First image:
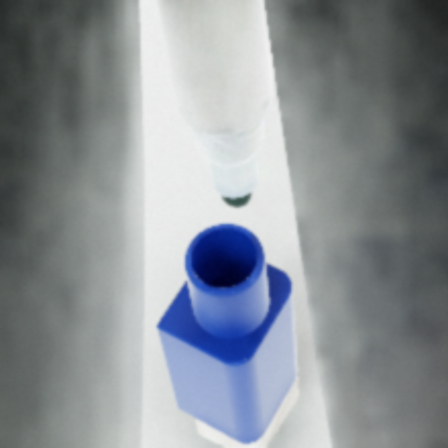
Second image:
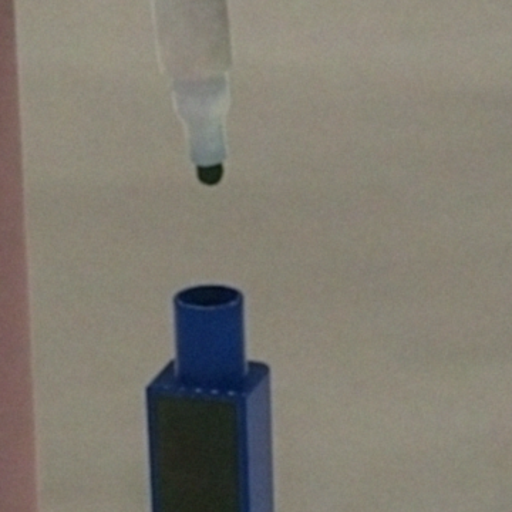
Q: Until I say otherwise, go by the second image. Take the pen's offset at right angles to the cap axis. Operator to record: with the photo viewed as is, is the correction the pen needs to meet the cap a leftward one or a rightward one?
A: Leftward
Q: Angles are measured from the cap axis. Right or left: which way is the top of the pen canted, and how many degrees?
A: Left, 4 degrees
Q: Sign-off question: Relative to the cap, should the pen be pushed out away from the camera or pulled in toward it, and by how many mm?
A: In toward the camera, 3 mm
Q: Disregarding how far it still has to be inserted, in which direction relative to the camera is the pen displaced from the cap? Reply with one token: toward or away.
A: away
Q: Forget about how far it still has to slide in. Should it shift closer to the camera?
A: Yes
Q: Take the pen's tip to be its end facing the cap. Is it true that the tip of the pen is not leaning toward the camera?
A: Yes
